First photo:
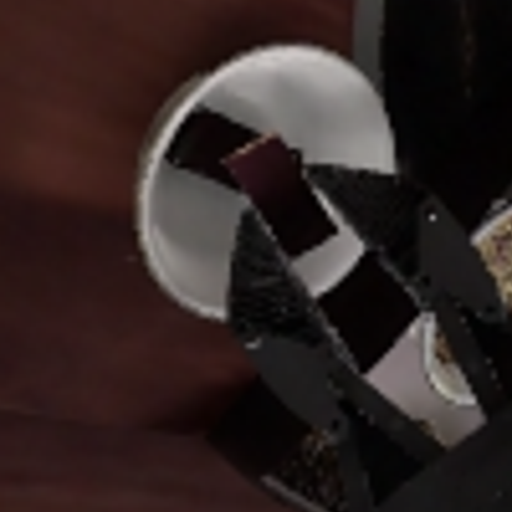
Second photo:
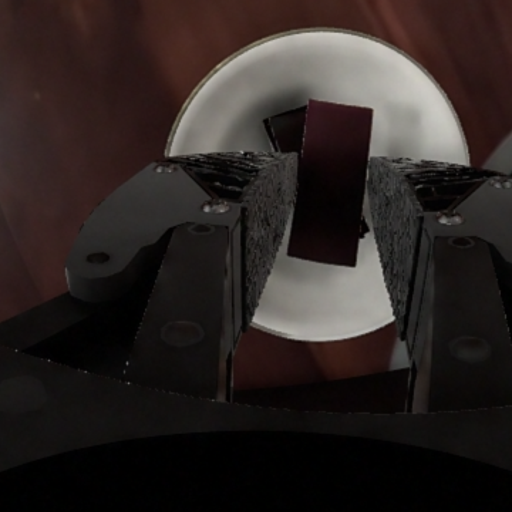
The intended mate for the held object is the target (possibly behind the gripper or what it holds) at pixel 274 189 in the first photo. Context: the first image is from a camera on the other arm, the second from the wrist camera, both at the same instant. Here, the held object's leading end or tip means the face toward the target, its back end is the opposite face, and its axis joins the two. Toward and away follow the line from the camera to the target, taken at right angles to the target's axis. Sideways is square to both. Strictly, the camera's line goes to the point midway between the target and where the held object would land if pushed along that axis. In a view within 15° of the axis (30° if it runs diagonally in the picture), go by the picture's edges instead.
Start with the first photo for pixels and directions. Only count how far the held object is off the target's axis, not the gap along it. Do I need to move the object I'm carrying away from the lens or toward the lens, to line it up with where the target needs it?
I need to move it away from the lens.
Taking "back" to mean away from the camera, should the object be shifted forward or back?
back
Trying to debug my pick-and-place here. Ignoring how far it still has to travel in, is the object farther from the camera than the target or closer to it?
Closer
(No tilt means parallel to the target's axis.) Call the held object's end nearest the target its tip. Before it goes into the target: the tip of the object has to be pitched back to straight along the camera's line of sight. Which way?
Toward the lens
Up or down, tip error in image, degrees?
Up 12°
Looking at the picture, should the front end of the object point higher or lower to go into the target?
lower
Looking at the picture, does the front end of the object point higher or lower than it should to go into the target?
higher
